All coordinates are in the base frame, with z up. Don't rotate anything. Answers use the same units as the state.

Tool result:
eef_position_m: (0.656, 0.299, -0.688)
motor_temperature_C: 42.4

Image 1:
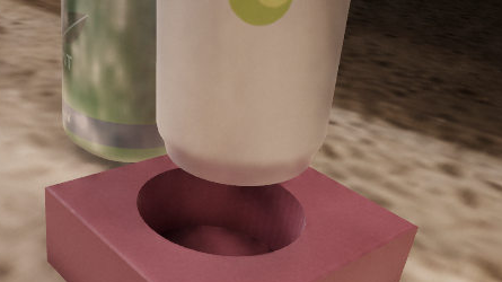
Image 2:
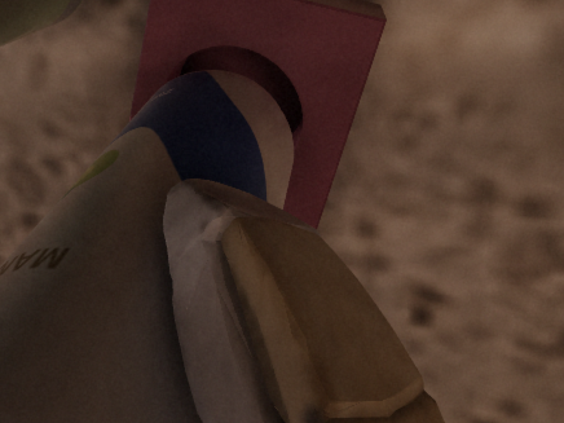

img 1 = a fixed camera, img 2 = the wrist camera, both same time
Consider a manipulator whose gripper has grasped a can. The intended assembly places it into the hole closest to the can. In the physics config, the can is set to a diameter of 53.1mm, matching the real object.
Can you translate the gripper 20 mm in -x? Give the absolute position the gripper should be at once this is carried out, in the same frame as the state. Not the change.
(0.636, 0.299, -0.688)
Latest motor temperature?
42.4 C
